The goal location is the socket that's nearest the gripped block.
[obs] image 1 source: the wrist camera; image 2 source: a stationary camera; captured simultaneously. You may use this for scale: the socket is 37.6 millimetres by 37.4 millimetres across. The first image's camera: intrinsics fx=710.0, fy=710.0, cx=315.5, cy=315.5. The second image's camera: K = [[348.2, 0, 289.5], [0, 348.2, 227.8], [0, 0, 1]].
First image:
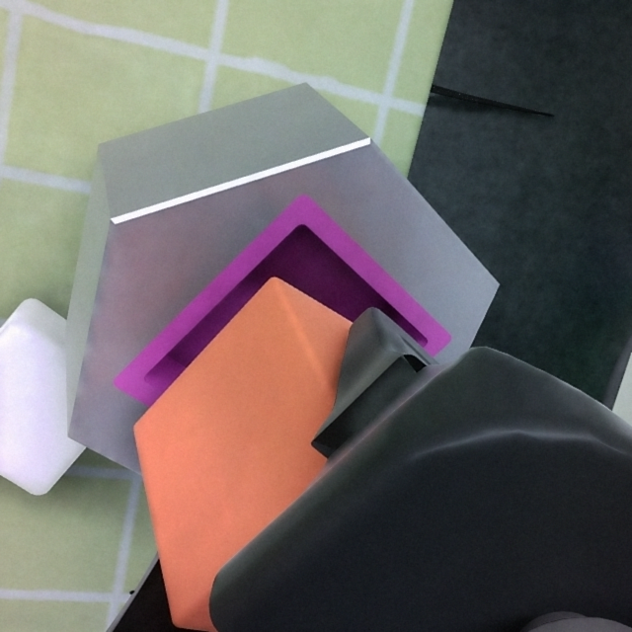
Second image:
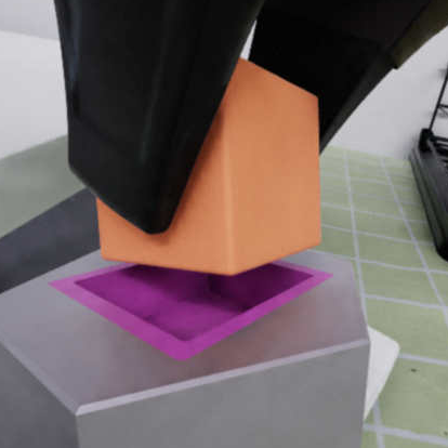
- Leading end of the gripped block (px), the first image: [277, 388]
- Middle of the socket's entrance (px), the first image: [294, 359]
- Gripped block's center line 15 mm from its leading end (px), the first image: [305, 455]
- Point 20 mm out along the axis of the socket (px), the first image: [329, 432]
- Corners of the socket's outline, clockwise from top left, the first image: [140, 379], [301, 221], [430, 341], [288, 470]
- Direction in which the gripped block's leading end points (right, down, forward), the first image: [-0.32, -0.61, 0.72]
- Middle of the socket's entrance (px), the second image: [200, 278]
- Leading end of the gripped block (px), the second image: [220, 252]
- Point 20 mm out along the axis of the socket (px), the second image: [198, 189]
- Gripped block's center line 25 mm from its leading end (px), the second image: [215, 140]
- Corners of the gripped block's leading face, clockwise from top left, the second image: [99, 261], [213, 238], [322, 245], [232, 278]
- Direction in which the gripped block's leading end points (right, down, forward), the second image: [0.02, 0.99, 0.11]
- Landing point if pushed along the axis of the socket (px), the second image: [220, 275]
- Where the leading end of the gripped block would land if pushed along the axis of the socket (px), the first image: [269, 370]

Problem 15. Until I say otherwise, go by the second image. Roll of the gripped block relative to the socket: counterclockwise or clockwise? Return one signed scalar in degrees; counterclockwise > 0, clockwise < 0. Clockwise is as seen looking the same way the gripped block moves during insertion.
6

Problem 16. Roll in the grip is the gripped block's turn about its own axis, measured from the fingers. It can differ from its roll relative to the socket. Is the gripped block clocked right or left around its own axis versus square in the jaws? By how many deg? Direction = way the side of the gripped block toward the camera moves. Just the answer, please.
0°

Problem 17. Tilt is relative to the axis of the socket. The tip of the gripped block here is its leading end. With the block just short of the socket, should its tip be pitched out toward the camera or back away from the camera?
Back away from the camera

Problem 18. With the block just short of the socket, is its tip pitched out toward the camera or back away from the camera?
Out toward the camera

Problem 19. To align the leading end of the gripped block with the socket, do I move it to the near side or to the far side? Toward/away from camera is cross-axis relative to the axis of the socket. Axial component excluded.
Near side

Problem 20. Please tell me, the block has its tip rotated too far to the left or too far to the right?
Too far to the right.
